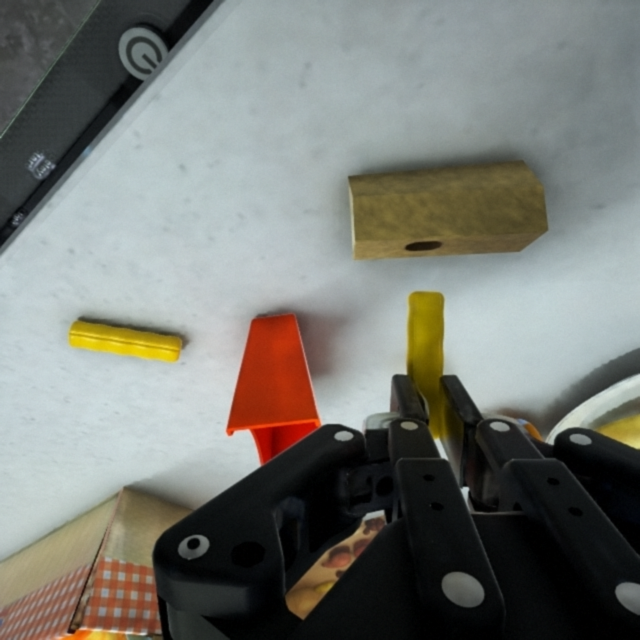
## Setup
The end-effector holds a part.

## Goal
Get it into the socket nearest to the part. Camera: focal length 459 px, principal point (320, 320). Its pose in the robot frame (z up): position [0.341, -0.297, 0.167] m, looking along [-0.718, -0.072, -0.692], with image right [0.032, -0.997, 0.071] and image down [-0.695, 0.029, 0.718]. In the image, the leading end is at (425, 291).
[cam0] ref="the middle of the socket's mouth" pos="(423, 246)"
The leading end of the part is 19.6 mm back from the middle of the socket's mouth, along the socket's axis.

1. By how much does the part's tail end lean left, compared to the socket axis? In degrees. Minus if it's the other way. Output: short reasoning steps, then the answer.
Leading end at (425, 291)
30 mm back along its center line: (424, 373)
If it were straight, that would be at (431, 374)
The difference has a component of 7.3 px left
At about 2.85 px/mm, that's 7.3 / 2.85 = 2.6 mm
Its tail end leans asin(2.6 / 30) = 5° that way, so its leading end points right
=> +5

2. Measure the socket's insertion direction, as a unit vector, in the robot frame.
[0.58, 0.00, -0.81]

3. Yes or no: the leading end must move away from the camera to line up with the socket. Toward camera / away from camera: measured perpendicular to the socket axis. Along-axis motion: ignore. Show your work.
Leading end at (425, 291), socket at (423, 246)
Gap along the axis ≈ 19.6 mm
Pushed straight in, it lands at (421, 239)
Its miss has a component of 6.5 px toward the camera
Scale that way ≈ 0.77 px/mm
Offset = 6.5 / 0.77 = 8.4 mm
=> yes

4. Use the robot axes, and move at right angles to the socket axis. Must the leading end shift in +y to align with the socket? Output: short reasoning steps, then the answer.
Move right ≈ 0.4 mm, along [0.25, -0.95, 0.18]
Move away from the camera ≈ 8.4 mm, along [-0.77, -0.30, -0.56]
y: 0.4 × -0.95 + 8.4 × -0.3 = -2.9 mm
=> no

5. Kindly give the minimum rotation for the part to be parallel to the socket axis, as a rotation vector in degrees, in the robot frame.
[2, 8, 2]
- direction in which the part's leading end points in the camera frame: [0.02, -1.00, 0.02]
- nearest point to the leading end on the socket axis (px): (427, 295)
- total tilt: 8°
